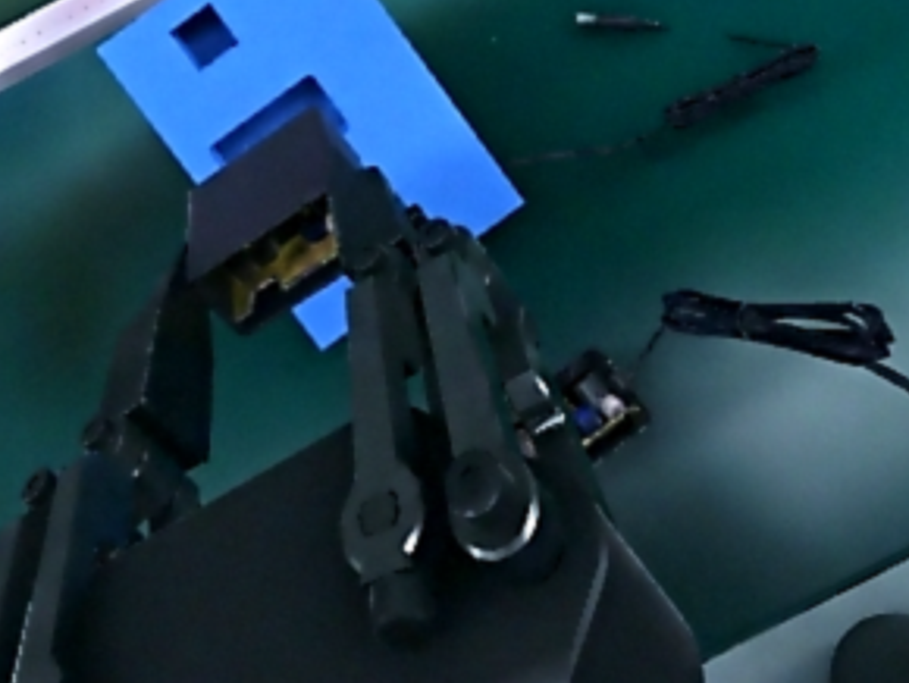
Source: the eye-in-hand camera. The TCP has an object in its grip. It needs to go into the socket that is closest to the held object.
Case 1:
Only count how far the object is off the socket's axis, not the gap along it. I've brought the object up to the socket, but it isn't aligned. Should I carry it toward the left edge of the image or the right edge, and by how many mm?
The right edge, 3 mm
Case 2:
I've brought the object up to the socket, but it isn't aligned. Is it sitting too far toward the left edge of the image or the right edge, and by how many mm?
The left edge, 3 mm
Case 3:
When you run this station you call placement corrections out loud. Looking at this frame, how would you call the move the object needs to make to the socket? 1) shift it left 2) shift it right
2
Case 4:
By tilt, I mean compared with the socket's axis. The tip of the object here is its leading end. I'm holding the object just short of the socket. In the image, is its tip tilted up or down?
Up
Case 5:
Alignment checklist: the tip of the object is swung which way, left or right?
left
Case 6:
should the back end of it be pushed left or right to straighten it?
left
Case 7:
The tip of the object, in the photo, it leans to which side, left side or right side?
left
